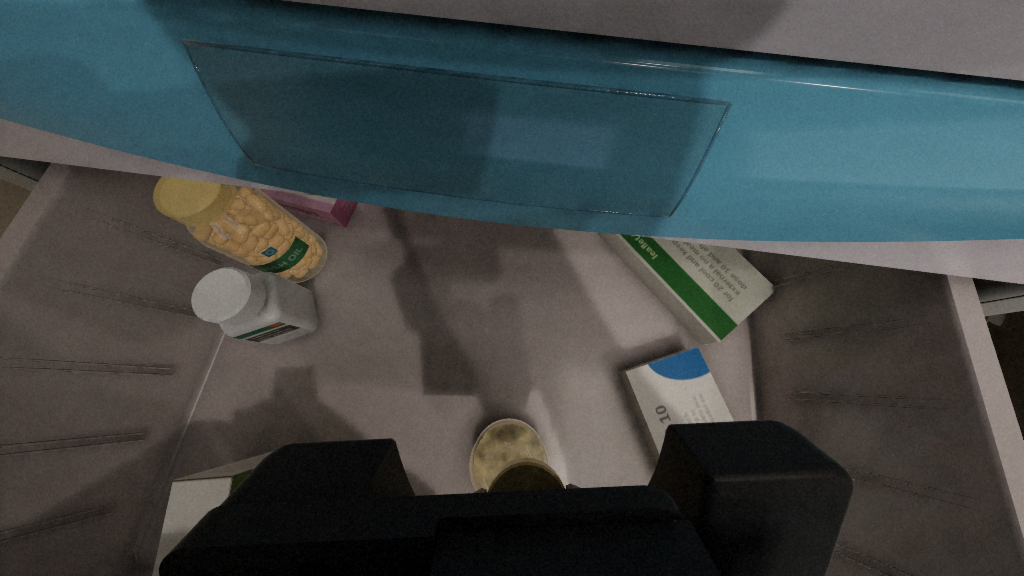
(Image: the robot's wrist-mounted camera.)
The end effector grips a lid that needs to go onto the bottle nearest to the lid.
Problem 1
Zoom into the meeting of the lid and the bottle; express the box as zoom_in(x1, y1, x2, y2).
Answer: zoom_in(450, 376, 650, 576)
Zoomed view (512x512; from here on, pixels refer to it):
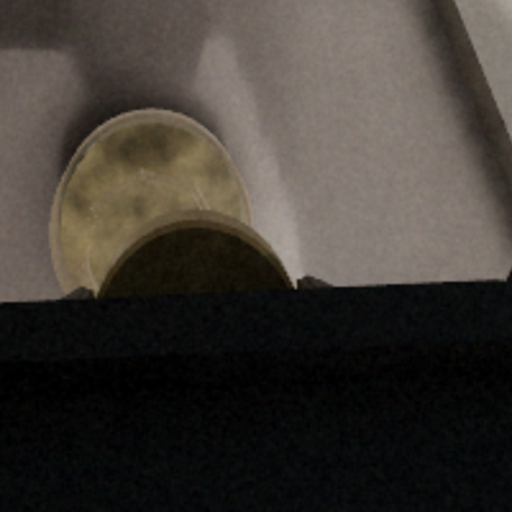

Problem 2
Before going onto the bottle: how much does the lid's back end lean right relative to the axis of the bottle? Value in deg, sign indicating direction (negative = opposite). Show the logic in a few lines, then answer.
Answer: Leading end at (196, 324)
10 mm back along its center line: (198, 346)
If it were straight, that would be at (199, 346)
The difference has a component of 1.2 px left
At about 6.03 px/mm, that's 1.2 / 6.03 = 0.2 mm
Its back end leans asin(0.2 / 10) = 1° that way, so its leading end points right
Final answer: -1

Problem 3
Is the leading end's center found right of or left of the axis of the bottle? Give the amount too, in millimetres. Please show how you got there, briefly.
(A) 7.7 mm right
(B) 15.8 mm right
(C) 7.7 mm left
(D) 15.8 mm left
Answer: Leading end at (196, 324), bottle at (152, 257)
Gap along the axis ≈ 21.3 mm
Pushed straight on, it lands at (190, 286)
Its miss has a component of 37.6 px right
Scale that way ≈ 4.9 px/mm
Offset = 37.6 / 4.9 = 7.7 mm
Final answer: A

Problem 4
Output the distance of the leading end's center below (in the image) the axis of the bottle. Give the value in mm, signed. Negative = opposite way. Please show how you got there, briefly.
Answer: Leading end at (196, 324), bottle at (152, 257)
Gap along the axis ≈ 21.3 mm
Pushed straight on, it lands at (190, 286)
Its miss has a component of 28.9 px down in the image
Scale that way ≈ 5.58 px/mm
Offset = 28.9 / 5.58 = 5.2 mm
Final answer: 5.2
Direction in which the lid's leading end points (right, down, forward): [0.01, 0.30, 0.95]
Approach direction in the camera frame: [-0.01, 0.29, 0.96]
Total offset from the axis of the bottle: 9.3 mm
